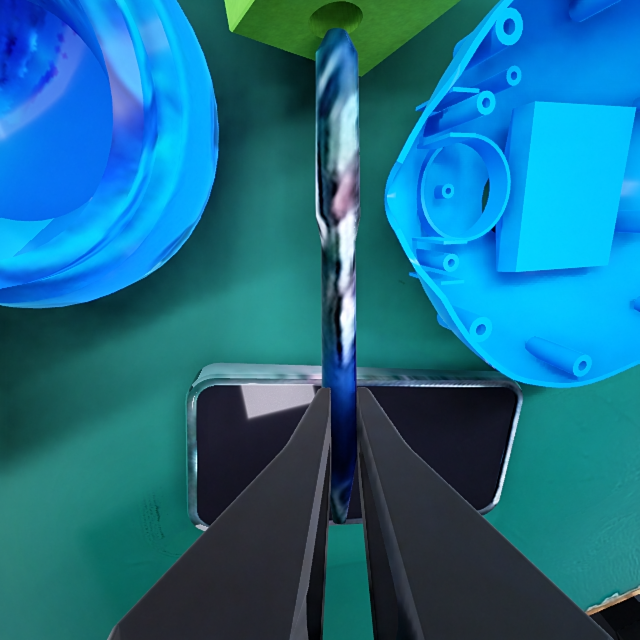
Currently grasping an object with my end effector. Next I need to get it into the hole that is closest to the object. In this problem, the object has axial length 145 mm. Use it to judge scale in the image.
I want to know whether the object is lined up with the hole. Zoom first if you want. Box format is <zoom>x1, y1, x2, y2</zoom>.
<zoom>210, 0, 490, 280</zoom>
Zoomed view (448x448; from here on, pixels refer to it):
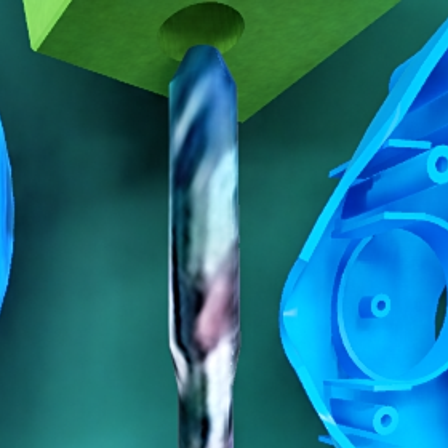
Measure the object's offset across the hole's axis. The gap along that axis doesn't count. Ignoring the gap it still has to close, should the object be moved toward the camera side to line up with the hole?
Yes
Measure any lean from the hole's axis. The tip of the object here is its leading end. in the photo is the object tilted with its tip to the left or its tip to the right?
right
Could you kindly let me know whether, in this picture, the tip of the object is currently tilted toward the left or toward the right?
The tip is tilted toward the right.
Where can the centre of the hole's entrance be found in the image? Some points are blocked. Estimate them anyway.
[200, 34]
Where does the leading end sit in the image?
[203, 53]
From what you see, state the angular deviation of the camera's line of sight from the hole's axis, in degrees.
56
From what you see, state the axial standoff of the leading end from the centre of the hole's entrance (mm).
1.9
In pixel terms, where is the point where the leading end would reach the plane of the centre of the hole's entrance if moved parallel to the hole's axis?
[201, 41]
